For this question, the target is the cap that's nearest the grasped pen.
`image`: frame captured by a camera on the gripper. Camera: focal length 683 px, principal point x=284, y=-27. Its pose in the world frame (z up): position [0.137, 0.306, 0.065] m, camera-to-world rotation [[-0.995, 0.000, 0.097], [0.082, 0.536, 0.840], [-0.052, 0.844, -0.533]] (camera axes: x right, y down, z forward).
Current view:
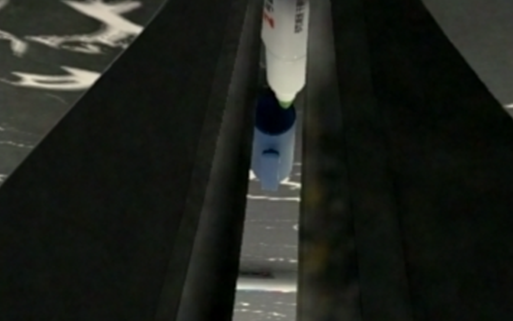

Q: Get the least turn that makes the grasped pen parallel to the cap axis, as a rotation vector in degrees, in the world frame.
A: [1, 0, 0]

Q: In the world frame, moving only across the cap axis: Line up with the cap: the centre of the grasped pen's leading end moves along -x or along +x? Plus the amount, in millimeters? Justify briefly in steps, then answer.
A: Move right ≈ -2.5 mm, along [-0.99, 0.11, 0.00]
Move to the far side ≈ 1.8 mm, along [0.00, 0.00, -1.00]
x: -2.5 × -0.99 + 1.8 × 0.0 = 2.5 mm
So: +x, 2.5 mm

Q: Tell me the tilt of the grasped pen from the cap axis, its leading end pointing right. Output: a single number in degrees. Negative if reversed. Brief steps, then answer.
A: Leading end at x=285, y=105
30 mm back along its center line: x=288, y=49
If it were straight, that would be at x=289, y=46
The difference has a component of 1.3 px left
At about 5.29 px/mm, that's 1.3 / 5.29 = 0.2 mm
Its back end leans asin(0.2 / 30) = 0° that way
So: 0

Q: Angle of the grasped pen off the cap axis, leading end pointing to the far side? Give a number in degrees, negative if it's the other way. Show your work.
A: Leading end at x=285, y=105
30 mm back along its center line: x=288, y=49
If it were straight, that would be at x=289, y=46
The difference has a component of 3.7 px to the near side
At about 4.77 px/mm, that's 3.7 / 4.77 = 0.8 mm
Its back end leans asin(0.8 / 30) = 2° that way, so its leading end points to the far side
So: +2

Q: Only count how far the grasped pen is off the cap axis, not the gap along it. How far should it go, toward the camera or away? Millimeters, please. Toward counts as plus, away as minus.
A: -1.8 mm

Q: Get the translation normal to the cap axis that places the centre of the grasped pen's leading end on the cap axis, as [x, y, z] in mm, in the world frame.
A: [2.5, -0.3, -1.8]

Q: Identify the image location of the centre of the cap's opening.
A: x=273, y=114

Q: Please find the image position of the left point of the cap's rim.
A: x=254, y=113

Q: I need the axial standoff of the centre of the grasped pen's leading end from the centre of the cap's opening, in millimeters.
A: 10.8 mm

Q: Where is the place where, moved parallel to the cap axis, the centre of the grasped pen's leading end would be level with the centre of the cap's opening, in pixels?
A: x=283, y=122
